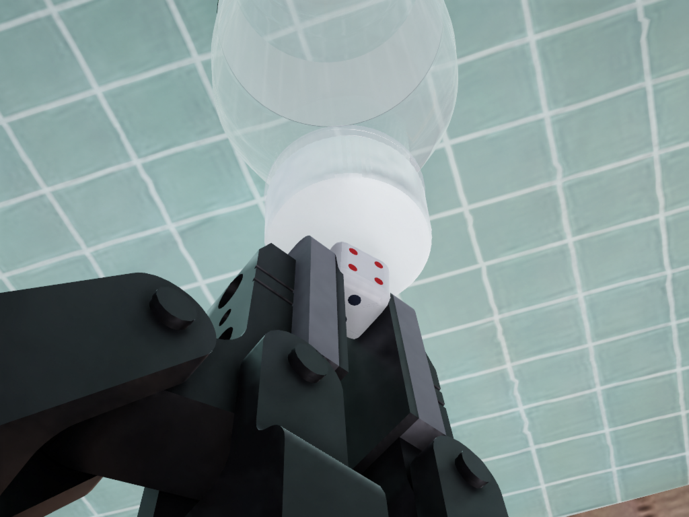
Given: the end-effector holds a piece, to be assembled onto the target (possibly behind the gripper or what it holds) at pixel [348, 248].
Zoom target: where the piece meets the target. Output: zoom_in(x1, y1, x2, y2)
zoom_in(190, 140, 510, 460)
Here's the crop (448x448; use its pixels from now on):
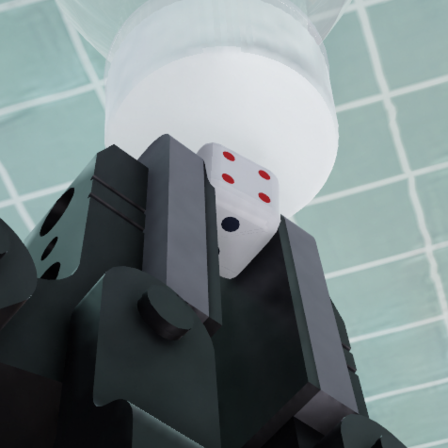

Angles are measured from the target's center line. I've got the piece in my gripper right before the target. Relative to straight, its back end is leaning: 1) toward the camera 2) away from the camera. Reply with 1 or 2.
1

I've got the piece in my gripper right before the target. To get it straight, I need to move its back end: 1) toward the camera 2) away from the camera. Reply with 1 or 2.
2

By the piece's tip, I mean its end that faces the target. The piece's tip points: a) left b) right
b

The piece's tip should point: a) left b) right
a

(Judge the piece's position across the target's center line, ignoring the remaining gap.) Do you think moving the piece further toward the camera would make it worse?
No

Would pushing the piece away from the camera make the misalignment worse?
Yes
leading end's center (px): (223, 184)
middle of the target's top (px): (222, 151)
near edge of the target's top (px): (214, 50)
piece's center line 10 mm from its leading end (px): (220, 230)
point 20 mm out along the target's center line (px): (230, 254)
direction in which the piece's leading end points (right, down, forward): [0.03, -0.53, 0.85]
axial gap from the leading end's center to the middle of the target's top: 0.0039 m
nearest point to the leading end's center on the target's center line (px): (224, 170)
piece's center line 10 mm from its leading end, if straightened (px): (227, 236)
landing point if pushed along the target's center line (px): (221, 166)
